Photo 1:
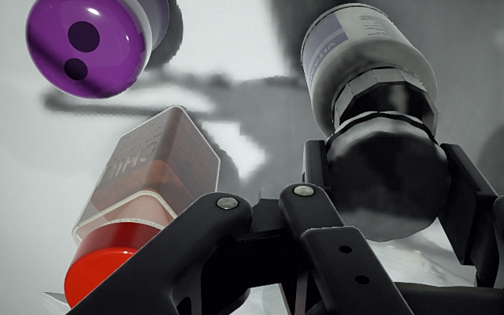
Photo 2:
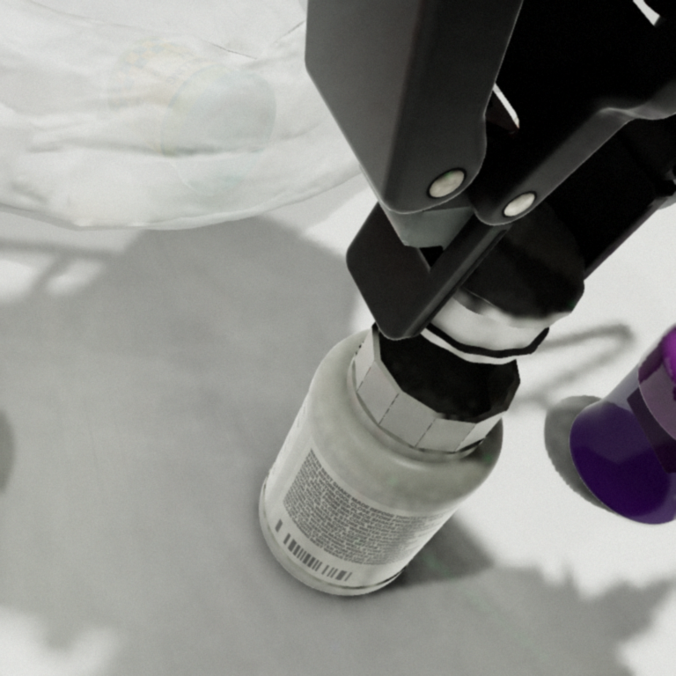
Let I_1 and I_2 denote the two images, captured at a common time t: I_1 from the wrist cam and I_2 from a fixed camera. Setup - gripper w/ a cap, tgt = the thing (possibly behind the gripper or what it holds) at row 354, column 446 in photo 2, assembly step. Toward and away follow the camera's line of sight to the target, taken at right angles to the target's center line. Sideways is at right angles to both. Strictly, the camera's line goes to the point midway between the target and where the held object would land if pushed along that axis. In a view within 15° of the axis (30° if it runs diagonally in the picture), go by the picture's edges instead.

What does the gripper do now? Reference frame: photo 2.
Swing the cap's back end 5 deg to the left, pivoting on its leading end. Shift the cap 5 mm to the right and 9 mm toward the viewer. Then push it straight on.
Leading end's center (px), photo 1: (378, 167)
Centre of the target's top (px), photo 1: (388, 127)
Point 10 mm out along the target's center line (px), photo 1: (395, 141)
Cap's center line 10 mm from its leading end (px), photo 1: (383, 181)
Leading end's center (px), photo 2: (464, 282)
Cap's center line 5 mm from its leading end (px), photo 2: (476, 267)
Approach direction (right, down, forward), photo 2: [-0.29, 0.59, 0.75]
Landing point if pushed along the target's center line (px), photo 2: (442, 318)
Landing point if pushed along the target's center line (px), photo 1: (371, 149)
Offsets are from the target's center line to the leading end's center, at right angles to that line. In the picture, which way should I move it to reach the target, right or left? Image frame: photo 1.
right
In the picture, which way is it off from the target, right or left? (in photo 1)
left
